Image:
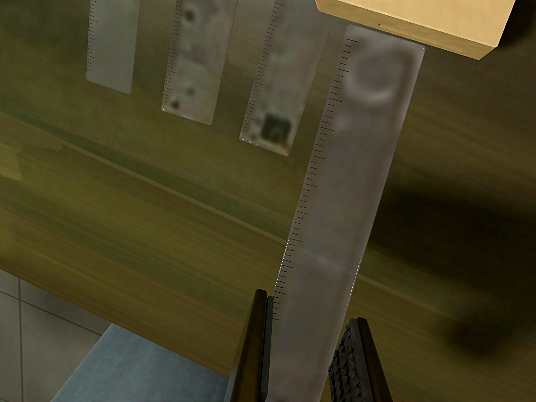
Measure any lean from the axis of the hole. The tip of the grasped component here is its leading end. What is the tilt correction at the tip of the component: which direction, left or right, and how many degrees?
Right, 3.7°
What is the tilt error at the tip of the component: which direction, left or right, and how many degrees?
Left, 3.7°
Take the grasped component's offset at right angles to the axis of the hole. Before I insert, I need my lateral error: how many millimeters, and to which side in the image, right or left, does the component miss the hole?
10.8 mm, left
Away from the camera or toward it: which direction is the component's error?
Toward the camera.
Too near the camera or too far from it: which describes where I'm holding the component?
Too near the camera.
